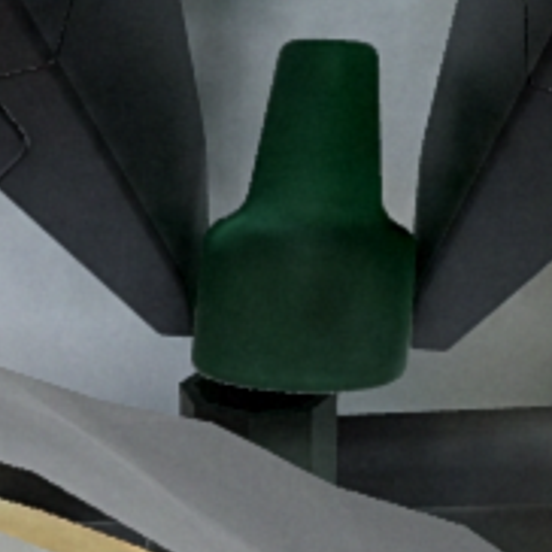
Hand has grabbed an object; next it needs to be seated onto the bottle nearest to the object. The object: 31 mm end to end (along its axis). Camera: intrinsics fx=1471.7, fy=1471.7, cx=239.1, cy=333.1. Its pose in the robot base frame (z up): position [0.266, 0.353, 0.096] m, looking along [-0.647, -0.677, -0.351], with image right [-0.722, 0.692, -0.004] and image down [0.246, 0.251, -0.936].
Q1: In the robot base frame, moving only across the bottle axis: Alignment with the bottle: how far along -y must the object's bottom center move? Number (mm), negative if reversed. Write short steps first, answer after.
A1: Move right ≈ -4.0 mm, along [-0.70, 0.71, 0.00]
Move farther from the camera ≈ 9.3 mm, along [-0.71, -0.70, 0.00]
y: -4.0 × 0.71 + 9.3 × -0.7 = -9.4 mm
Answer: +9.4
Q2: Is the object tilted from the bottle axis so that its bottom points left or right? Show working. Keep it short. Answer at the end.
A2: Bottom at [298, 373]
30 mm back along its center line: [313, 47]
If it were straight, that would be at [301, 52]
The difference has a component of 12.9 px right
At about 11.33 px/mm, that's 12.9 / 11.33 = 1.1 mm
Its tail end leans asin(1.1 / 30) = 2° that way, so its bottom points left
Answer: Left
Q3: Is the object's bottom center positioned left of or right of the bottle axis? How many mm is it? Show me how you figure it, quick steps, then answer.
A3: Bottom at [298, 373], bottle at [257, 385]
Gap along the axis ≈ 5.1 mm
Pushed straight on, it lands at [297, 423]
Its miss has a component of 40.9 px right
Scale that way ≈ 10.22 px/mm
Offset = 40.9 / 10.22 = 4.0 mm
Answer: Right, 4.0 mm
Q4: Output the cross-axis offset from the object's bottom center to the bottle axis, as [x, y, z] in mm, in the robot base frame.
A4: [-3.8, -9.4, 0.0]
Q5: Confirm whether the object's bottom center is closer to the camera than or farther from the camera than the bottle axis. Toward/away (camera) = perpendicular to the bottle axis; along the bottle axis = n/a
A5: Closer
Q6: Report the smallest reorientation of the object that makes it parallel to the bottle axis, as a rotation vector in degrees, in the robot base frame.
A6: [-6, 9, 0]
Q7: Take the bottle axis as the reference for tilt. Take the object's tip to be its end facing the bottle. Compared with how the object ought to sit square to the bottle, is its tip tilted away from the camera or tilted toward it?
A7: Toward it
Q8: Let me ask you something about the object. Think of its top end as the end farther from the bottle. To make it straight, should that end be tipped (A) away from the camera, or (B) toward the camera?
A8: B
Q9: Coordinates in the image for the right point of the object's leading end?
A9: [408, 378]
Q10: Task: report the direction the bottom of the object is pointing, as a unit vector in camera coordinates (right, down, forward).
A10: [-0.04, 0.98, 0.17]
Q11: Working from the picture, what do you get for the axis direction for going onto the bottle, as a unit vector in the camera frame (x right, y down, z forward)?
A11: [0.00, 0.94, 0.35]
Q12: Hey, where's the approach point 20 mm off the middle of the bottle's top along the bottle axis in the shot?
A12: [257, 193]
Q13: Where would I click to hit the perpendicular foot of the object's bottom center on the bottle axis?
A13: [257, 338]
